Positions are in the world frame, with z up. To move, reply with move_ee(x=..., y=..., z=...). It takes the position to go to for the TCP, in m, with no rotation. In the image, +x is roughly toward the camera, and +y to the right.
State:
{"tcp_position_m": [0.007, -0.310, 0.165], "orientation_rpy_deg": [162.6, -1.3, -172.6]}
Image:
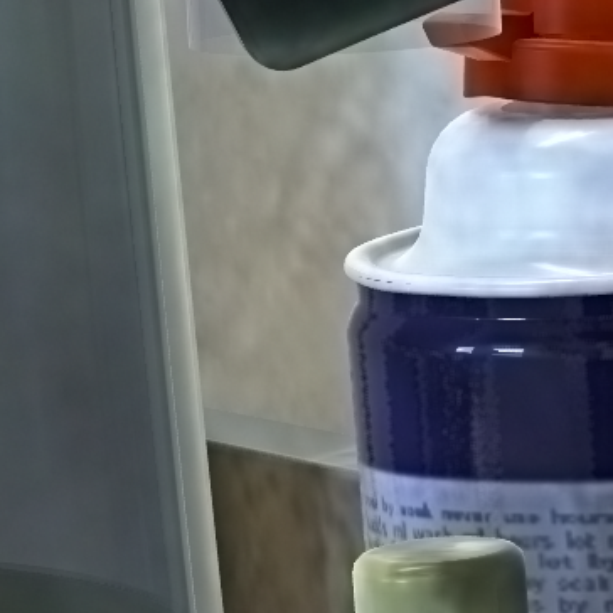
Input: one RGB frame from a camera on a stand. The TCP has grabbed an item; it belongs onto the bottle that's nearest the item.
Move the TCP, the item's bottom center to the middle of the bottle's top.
move_ee(x=0.004, y=-0.307, z=0.129)
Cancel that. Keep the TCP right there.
move_ee(x=0.007, y=-0.310, z=0.165)
